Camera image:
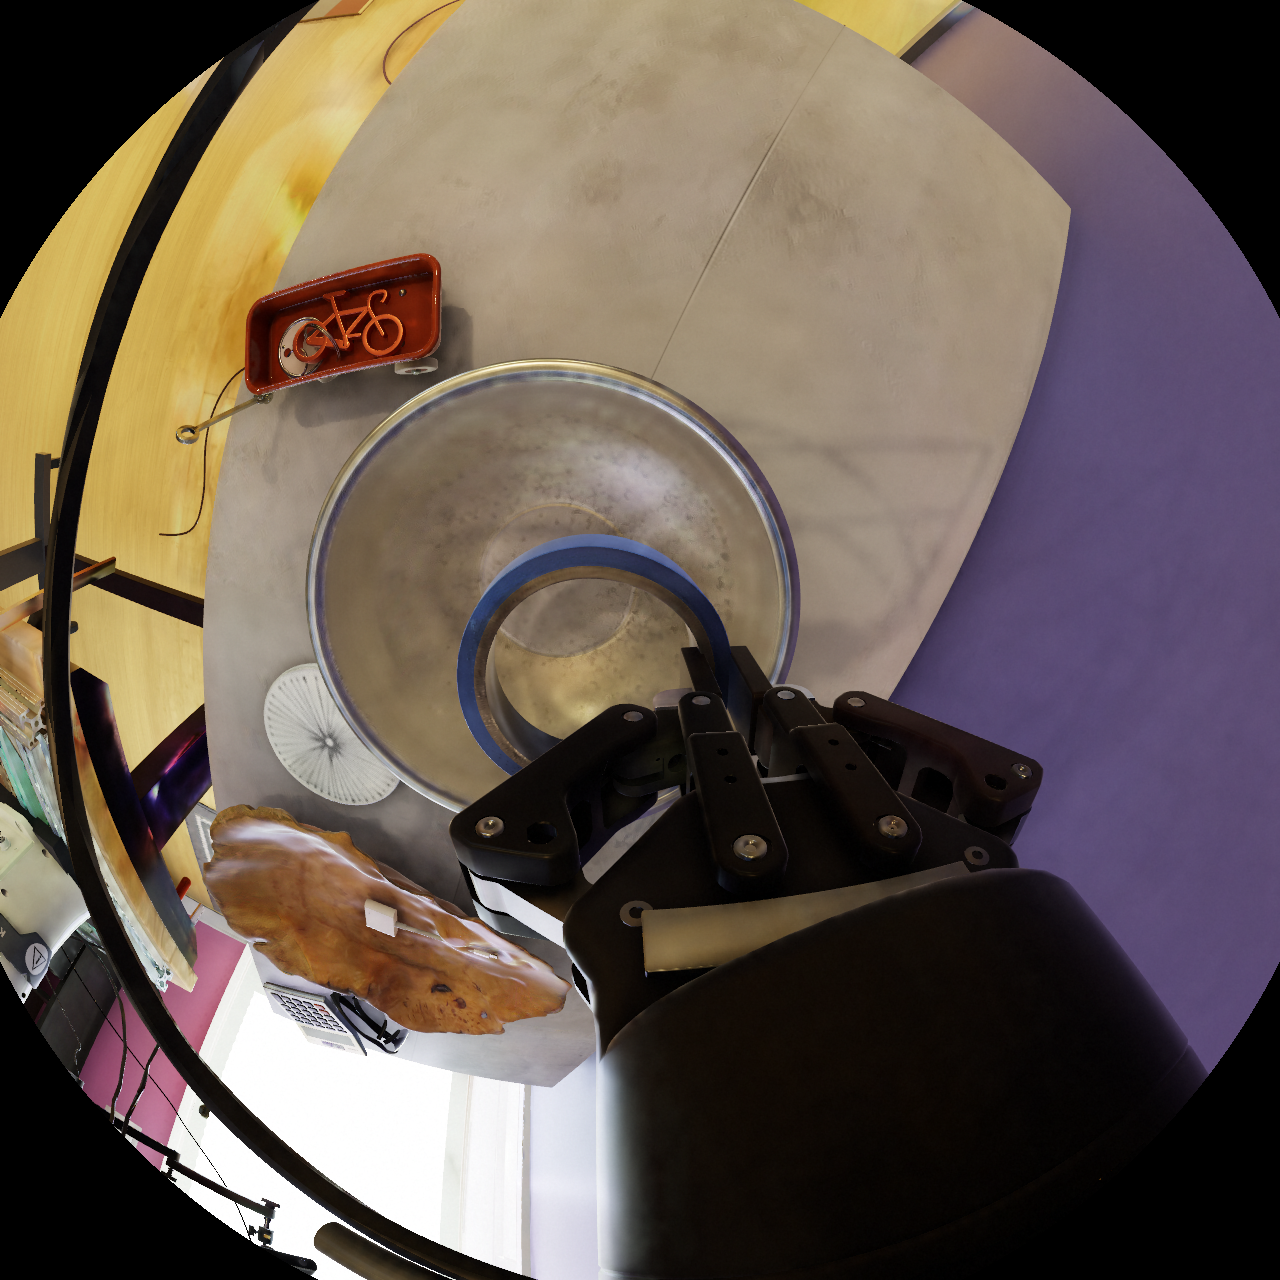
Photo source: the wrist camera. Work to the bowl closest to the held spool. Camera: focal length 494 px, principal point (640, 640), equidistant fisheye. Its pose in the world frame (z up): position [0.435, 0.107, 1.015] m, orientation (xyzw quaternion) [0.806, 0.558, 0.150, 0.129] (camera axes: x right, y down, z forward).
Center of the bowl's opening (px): (543, 635)
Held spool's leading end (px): (592, 660)
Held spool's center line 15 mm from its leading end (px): (593, 677)
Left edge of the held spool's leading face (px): (467, 648)
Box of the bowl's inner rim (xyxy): [316, 374, 788, 824]
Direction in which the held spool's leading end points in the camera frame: [-0.10, -0.37, 0.93]

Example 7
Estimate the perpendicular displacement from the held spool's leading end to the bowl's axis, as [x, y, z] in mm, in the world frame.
[-15.5, -13.3, 0.0]

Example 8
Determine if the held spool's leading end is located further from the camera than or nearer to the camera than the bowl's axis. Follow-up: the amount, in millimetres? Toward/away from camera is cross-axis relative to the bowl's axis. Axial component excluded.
8 mm further

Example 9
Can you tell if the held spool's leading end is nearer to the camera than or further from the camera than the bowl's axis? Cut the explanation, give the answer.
Further

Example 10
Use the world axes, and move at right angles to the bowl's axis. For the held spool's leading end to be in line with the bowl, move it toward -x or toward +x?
-x

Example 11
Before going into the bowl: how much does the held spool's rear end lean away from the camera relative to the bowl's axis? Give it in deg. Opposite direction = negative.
-0.7

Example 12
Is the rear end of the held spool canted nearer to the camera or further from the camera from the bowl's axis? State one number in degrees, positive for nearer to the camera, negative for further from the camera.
0.7

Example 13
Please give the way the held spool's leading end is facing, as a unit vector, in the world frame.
[0.01, 0.00, -1.00]

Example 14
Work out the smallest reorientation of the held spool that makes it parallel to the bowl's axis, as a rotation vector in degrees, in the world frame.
[0, 1, 0]
